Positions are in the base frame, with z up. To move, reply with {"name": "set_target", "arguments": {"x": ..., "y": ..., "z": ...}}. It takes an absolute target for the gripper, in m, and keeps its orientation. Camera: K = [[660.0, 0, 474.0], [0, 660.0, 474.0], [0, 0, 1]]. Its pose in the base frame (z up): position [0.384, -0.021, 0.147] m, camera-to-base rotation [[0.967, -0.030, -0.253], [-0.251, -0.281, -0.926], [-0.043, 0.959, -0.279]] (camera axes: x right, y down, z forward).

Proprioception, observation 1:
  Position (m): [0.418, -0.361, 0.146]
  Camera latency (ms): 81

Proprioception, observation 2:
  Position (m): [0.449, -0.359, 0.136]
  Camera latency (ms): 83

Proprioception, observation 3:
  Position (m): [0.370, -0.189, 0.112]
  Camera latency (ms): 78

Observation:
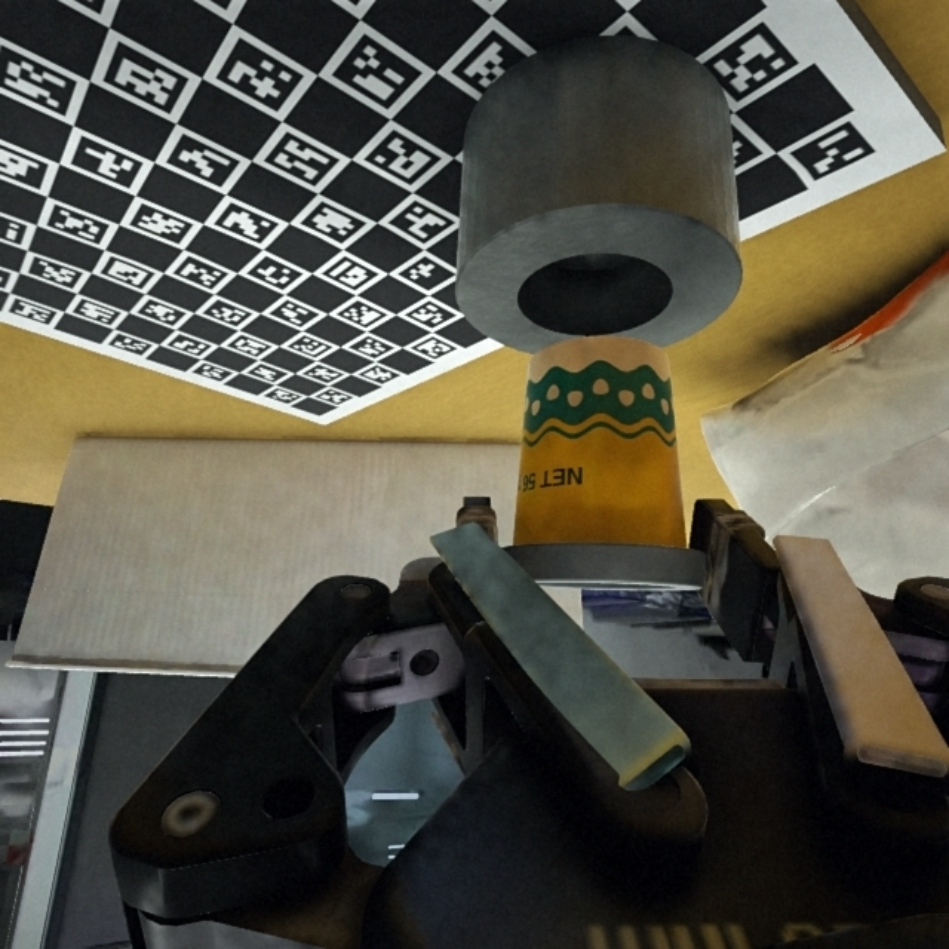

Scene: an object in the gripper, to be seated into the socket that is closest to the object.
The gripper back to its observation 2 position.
{"name": "set_target", "arguments": {"x": 0.449, "y": -0.359, "z": 0.136}}
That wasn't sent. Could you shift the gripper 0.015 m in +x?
{"name": "set_target", "arguments": {"x": 0.385, "y": -0.189, "z": 0.112}}
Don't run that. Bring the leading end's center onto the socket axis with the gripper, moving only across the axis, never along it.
{"name": "set_target", "arguments": {"x": 0.370, "y": -0.183, "z": 0.112}}
